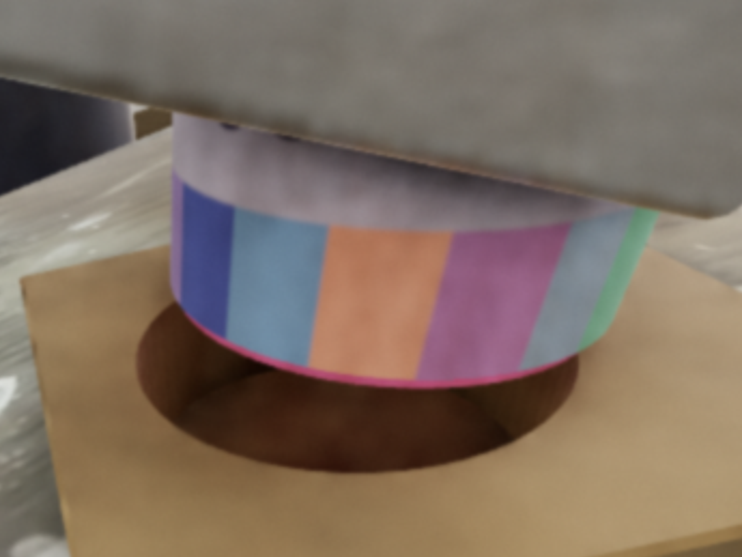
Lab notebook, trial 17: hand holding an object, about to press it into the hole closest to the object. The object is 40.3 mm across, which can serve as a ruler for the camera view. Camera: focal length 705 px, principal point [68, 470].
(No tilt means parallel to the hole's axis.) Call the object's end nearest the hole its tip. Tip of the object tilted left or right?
Left
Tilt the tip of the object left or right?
Right
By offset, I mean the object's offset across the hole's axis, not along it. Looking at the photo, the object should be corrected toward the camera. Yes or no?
Yes
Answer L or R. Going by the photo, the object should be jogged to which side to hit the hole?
L
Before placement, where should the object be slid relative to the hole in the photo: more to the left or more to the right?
It should be slid more to the left.
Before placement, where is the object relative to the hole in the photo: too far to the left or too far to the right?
It's too far to the right.
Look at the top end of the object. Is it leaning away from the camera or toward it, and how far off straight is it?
Away from the camera, 3 degrees
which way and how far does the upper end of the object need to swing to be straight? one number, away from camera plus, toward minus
-3°
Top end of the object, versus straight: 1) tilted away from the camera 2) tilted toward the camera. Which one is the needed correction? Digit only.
2
